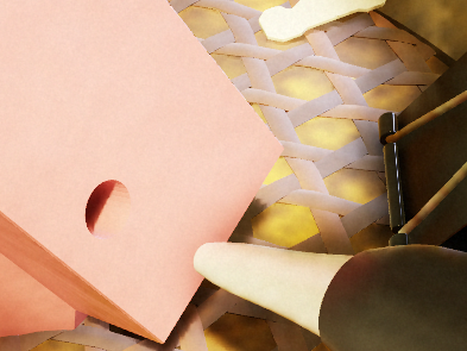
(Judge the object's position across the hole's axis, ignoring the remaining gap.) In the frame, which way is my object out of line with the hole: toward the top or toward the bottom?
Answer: bottom
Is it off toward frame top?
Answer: No
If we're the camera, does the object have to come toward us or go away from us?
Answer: away from us
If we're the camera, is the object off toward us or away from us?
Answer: toward us
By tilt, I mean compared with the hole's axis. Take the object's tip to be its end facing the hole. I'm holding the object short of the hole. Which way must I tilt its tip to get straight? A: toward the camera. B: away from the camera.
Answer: A
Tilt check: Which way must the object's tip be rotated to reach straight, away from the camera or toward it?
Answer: The tip must be rotated 2° toward the camera.
